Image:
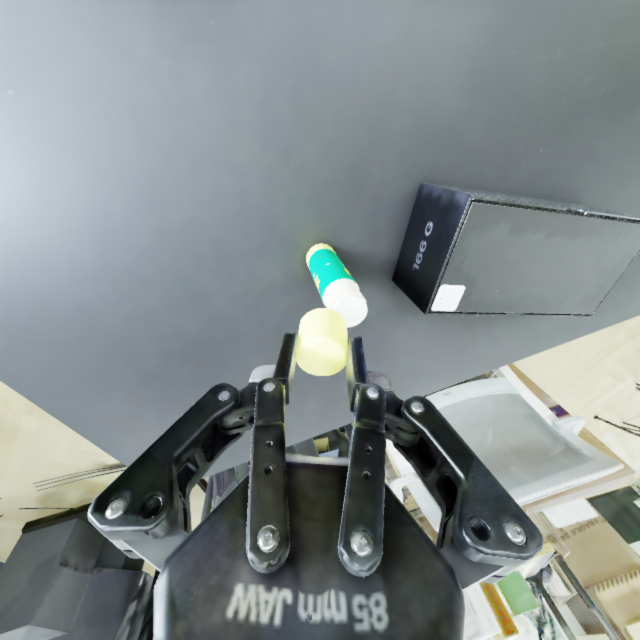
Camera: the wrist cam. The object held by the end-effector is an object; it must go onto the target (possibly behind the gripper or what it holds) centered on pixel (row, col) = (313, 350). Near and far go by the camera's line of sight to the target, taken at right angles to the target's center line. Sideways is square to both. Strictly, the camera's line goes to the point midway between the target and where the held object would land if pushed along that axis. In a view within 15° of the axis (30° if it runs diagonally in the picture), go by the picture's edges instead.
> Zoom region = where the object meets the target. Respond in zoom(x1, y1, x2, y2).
zoom(210, 220, 360, 370)
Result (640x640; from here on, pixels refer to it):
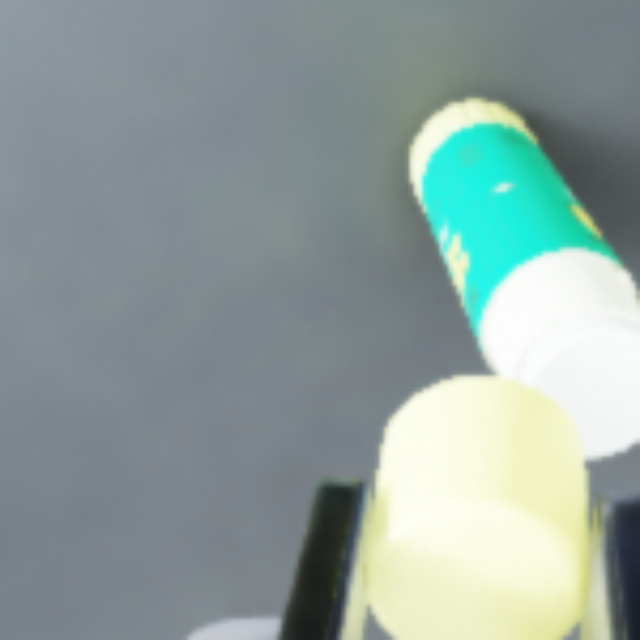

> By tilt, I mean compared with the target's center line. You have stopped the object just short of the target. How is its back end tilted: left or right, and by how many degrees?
Left, 14°
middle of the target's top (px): [600, 396]
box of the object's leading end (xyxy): [383, 374, 584, 533]
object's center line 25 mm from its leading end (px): [476, 572]
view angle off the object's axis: 38°
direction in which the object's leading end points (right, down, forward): [0.04, -0.60, 0.80]
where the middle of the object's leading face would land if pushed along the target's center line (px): [470, 422]
